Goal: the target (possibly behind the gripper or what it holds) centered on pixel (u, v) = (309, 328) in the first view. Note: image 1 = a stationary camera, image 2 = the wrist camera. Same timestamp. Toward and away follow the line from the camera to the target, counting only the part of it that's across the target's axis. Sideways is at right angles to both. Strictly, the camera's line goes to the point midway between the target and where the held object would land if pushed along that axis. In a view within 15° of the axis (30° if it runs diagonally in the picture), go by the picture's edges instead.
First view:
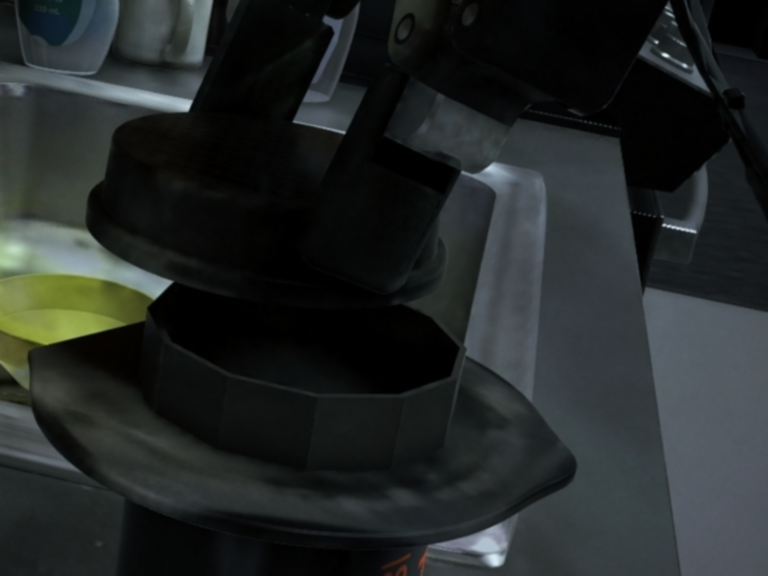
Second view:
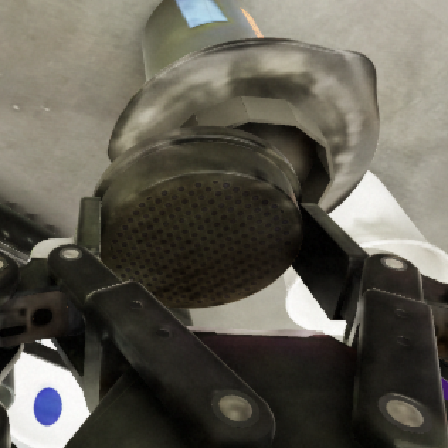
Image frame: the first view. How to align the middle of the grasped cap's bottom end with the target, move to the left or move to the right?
Right
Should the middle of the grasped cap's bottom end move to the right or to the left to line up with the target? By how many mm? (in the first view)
Right, 11 mm
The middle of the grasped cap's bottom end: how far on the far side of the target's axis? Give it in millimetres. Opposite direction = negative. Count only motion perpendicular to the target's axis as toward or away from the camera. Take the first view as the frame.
18
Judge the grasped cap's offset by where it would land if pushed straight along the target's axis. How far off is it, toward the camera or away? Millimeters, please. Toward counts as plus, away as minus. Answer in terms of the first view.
-18 mm
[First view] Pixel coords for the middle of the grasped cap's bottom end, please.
(268, 242)
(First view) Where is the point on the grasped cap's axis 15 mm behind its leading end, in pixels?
(279, 172)
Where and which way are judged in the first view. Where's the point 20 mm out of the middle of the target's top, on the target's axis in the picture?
(326, 232)
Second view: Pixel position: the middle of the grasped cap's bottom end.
(192, 212)
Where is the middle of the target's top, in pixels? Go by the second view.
(245, 189)
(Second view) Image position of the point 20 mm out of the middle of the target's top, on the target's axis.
(258, 228)
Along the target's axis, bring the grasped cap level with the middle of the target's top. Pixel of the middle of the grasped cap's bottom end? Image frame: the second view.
(188, 193)
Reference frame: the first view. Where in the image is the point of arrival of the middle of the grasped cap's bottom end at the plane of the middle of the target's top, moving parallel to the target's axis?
(261, 288)
